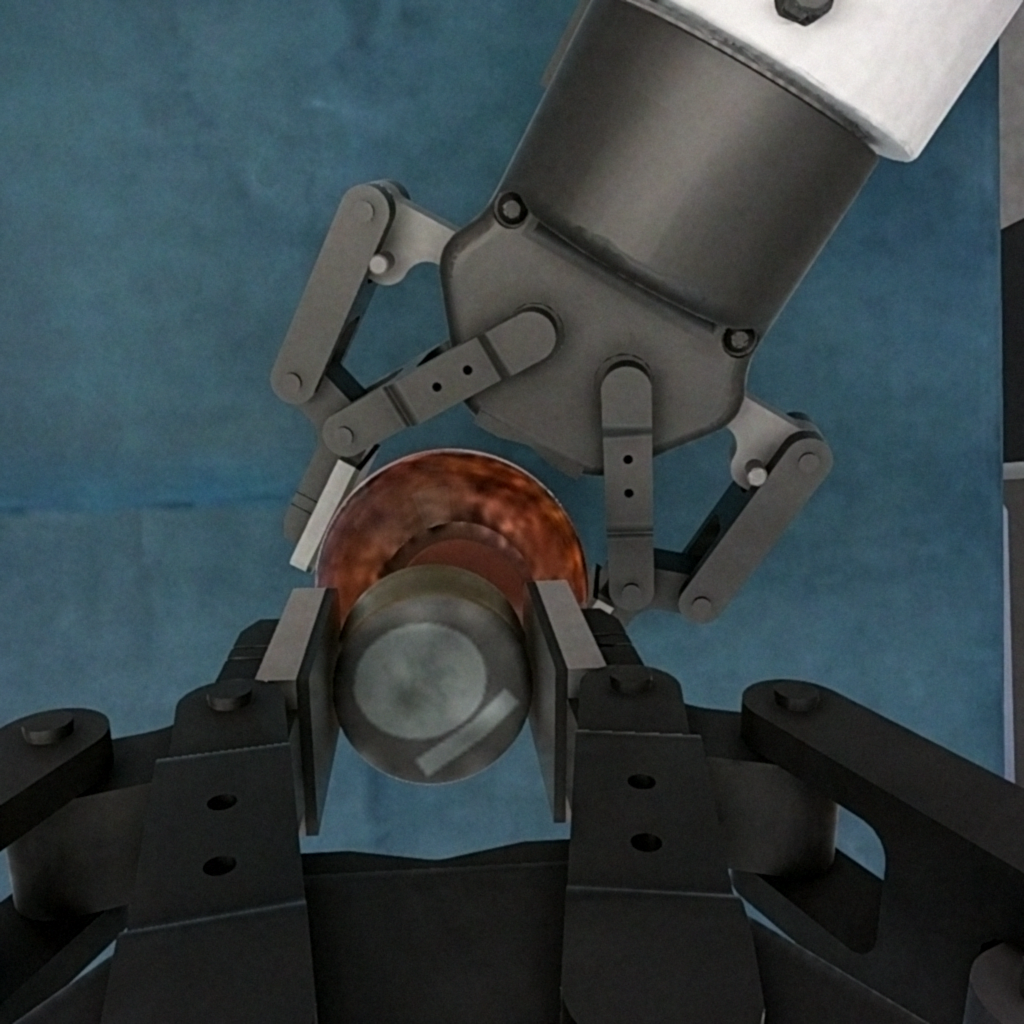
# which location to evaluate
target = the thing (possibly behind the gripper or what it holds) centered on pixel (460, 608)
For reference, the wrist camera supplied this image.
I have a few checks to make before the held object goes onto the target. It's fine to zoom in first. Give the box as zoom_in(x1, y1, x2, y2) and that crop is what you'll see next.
zoom_in(160, 430, 560, 830)
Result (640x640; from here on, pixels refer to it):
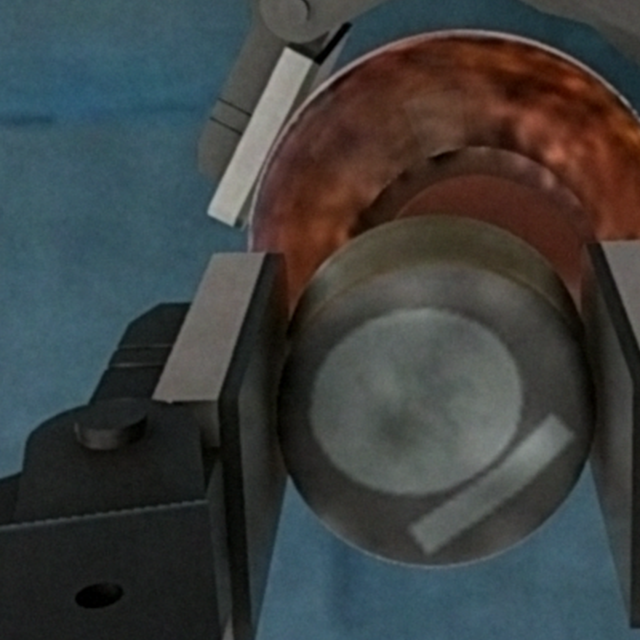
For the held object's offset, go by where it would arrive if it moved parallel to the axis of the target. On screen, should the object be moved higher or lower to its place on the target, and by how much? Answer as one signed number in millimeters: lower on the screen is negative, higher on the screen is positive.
+5.6 mm
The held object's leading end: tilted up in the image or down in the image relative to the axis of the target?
up
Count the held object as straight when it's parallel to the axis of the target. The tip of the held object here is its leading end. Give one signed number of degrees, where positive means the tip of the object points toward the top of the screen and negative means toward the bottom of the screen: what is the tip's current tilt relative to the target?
8
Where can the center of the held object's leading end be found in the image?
[436, 362]
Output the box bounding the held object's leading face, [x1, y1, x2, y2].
[283, 214, 586, 506]
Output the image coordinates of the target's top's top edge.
[480, 177]
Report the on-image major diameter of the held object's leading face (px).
303 px
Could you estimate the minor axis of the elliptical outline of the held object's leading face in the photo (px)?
290 px
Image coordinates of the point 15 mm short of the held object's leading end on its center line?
[438, 408]
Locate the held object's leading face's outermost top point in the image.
[436, 213]
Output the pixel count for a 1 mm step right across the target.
8.6
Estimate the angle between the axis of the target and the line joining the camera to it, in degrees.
6°
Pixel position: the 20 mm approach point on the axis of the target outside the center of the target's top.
[488, 303]
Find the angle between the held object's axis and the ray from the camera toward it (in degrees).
16°
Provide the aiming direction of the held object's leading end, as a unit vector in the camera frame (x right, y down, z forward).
[-0.09, -0.14, 0.99]
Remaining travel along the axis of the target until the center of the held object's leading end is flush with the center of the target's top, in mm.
Unclear from nearly end-on: roughly 15 to 34 mm. A look from the side would help.
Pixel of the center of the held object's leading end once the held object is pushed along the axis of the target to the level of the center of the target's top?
[434, 334]
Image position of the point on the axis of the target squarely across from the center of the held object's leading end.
[489, 306]
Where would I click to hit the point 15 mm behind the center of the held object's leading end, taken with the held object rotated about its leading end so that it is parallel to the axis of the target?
[438, 385]
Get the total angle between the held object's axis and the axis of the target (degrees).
8°
